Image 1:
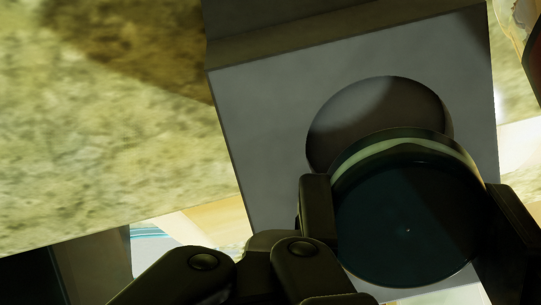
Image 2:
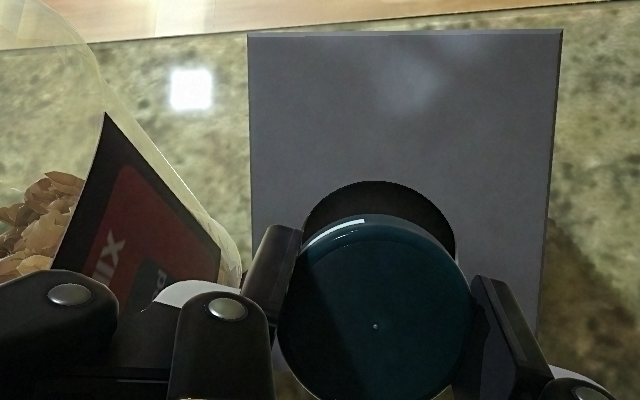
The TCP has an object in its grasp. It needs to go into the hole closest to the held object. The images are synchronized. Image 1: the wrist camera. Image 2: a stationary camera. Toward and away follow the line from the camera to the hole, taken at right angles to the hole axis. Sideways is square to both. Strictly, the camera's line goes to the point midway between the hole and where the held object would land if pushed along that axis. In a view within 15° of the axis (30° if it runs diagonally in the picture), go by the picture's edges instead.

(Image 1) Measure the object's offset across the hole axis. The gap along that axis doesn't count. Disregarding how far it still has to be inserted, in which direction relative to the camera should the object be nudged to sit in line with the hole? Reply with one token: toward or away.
away
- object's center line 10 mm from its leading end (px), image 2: [374, 318]
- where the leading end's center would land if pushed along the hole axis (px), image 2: [377, 262]
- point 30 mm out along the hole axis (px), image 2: [368, 301]
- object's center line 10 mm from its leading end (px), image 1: [405, 218]
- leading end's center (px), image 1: [400, 194]
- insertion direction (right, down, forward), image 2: [0.15, -0.20, 0.97]
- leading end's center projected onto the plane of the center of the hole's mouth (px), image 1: [377, 144]
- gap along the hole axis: 29 mm
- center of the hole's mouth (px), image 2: [375, 260]
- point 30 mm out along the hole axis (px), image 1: [403, 198]
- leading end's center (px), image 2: [371, 302]
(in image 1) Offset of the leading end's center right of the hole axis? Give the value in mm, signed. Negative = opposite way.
0
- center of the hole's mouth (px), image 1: [379, 146]
